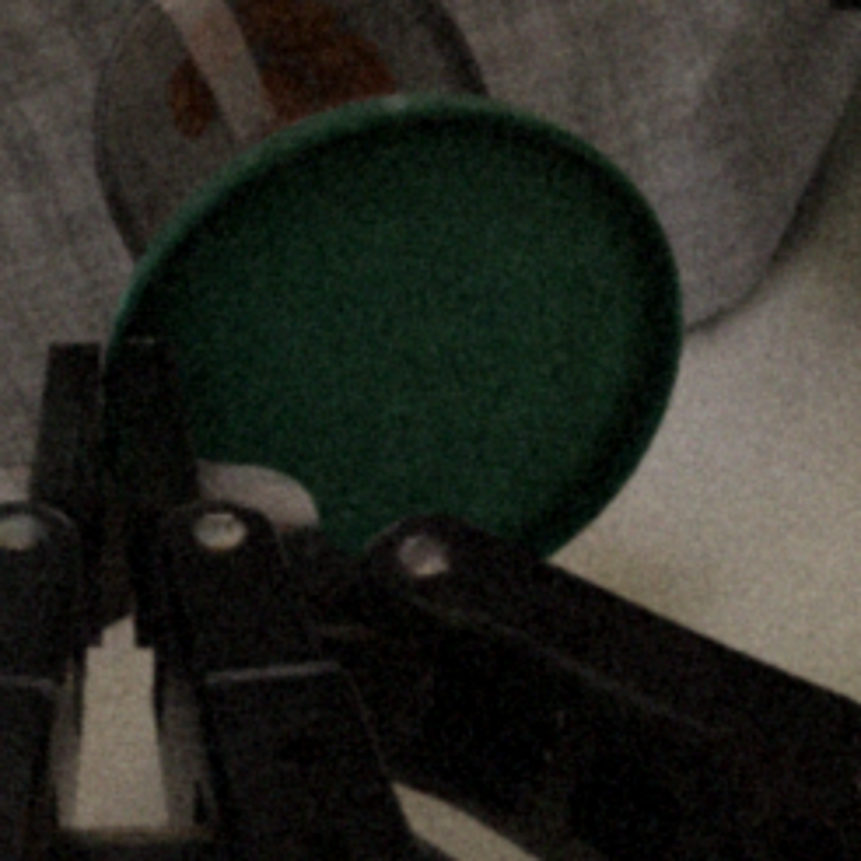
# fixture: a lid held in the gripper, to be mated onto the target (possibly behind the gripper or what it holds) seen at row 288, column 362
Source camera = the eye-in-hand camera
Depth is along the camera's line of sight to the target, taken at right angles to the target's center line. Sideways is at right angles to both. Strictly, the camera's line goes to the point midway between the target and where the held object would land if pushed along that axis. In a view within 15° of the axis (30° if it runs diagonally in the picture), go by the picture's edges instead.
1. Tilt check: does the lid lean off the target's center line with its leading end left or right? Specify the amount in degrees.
Left, 1.9°
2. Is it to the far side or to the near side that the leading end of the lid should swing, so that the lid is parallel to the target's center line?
Near side
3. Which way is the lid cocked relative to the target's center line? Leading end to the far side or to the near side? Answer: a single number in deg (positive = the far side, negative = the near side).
4.0
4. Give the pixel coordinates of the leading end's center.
(401, 377)
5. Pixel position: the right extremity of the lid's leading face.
(656, 242)
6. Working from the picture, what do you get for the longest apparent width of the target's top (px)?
407 px
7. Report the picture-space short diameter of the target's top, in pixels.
337 px
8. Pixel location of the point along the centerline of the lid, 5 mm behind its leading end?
(411, 395)
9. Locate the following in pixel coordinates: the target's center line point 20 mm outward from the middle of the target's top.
(392, 354)
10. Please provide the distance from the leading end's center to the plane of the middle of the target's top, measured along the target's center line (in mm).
26.1 mm
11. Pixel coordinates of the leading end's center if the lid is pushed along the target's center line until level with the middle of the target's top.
(362, 288)
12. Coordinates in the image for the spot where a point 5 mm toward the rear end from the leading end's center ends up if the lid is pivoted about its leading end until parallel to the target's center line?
(410, 397)
